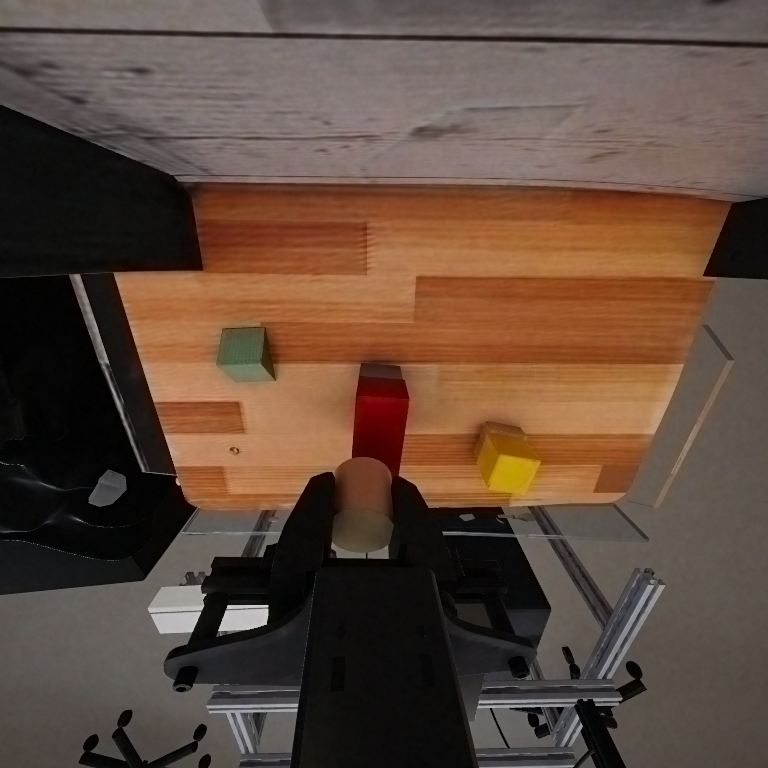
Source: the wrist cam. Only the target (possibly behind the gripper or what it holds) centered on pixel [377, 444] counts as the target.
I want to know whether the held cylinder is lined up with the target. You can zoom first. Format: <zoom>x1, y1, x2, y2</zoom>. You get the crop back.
<zoom>230, 320, 470, 560</zoom>
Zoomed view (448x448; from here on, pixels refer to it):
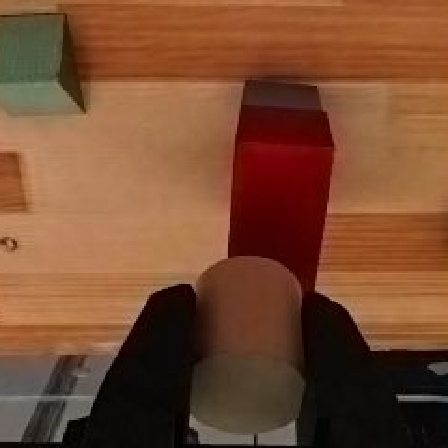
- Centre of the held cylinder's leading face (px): x=247, y=294
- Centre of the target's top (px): x=276, y=232
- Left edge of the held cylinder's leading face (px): x=193, y=292
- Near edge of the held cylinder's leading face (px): x=248, y=252
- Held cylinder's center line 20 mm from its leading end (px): x=242, y=357
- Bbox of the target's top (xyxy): [223, 141, 336, 310]
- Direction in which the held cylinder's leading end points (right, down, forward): [0.00, -0.47, 0.88]
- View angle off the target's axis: 34°
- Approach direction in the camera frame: [-0.02, -0.39, 0.92]
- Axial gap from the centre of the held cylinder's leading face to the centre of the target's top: 24.1 mm
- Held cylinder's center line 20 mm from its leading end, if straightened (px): x=243, y=351
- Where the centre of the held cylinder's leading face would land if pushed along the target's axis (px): x=251, y=241
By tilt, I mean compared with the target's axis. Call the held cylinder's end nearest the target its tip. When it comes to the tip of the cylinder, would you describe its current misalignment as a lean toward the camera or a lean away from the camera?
Toward
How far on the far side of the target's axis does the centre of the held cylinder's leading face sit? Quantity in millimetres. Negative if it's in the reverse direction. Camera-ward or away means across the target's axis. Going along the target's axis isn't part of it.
3.8
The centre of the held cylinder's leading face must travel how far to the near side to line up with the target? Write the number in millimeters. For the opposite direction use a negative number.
3.8
